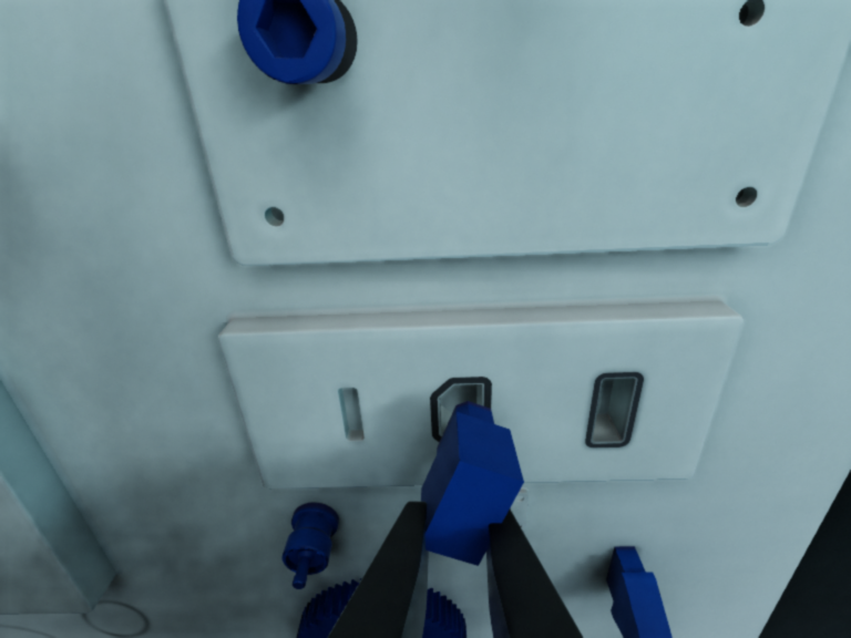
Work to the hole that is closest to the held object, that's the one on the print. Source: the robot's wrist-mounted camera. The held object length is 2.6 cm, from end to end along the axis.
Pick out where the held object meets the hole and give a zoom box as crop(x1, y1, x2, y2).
crop(310, 330, 530, 550)
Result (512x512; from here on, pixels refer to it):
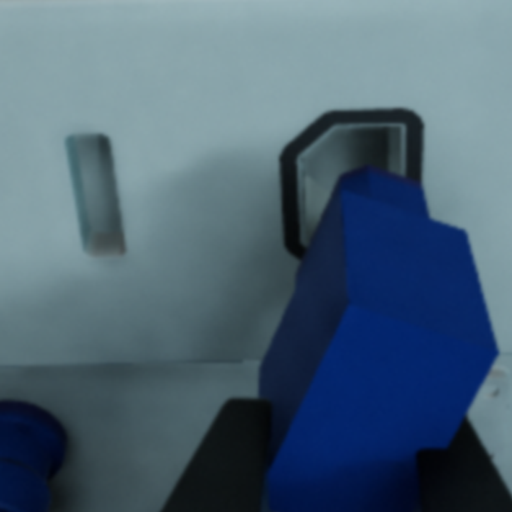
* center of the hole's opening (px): [351, 200]
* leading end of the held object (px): [354, 237]
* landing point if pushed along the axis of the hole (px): [351, 202]
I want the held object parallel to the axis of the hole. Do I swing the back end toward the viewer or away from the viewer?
away
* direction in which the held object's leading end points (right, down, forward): [0.02, -0.34, 0.94]
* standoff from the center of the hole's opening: 5.4 mm
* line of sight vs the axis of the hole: 40°
